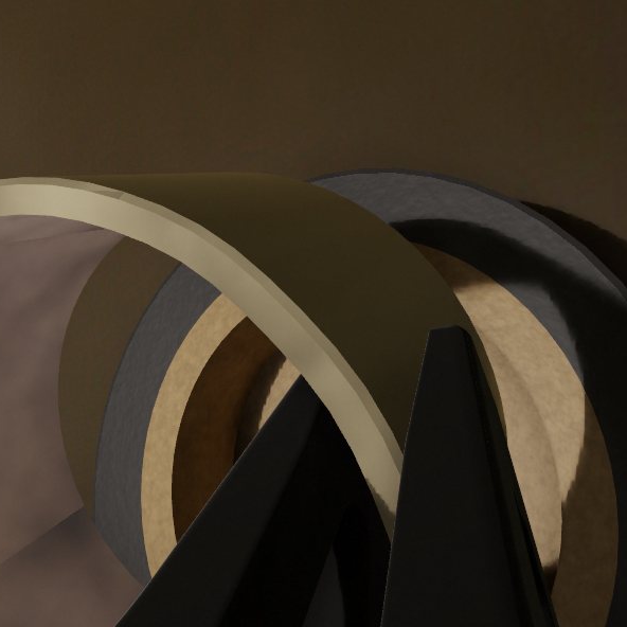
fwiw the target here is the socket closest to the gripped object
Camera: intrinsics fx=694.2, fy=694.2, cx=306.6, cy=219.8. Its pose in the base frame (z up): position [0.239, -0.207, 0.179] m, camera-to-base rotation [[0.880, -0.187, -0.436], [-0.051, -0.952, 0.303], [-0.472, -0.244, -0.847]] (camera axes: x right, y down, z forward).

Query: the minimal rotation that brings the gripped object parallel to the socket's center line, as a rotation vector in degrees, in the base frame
[-20, -4, 0]
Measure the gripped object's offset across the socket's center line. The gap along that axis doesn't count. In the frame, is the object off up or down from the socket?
up
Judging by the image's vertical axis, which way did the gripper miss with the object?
Up
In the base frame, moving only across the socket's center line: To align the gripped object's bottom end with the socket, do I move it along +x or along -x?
-x
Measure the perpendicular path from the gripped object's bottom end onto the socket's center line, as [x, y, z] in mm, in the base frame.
[-1.8, -11.8, 0.0]
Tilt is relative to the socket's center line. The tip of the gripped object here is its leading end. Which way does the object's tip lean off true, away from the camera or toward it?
Away
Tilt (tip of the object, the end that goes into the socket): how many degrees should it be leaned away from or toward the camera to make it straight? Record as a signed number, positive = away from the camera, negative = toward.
-4°
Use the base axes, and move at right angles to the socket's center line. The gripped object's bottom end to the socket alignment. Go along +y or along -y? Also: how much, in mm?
-y, 12 mm
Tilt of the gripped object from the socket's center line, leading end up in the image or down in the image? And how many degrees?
Up, 20°
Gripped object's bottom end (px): (244, 426)
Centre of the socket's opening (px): (339, 484)
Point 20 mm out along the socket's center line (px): (292, 493)
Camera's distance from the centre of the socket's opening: 15.5 cm
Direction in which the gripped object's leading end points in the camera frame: [0.36, -0.08, 0.93]
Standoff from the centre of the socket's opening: 38 mm
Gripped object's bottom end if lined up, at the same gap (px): (237, 503)
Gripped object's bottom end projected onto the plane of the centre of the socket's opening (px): (343, 425)
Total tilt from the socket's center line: 20°
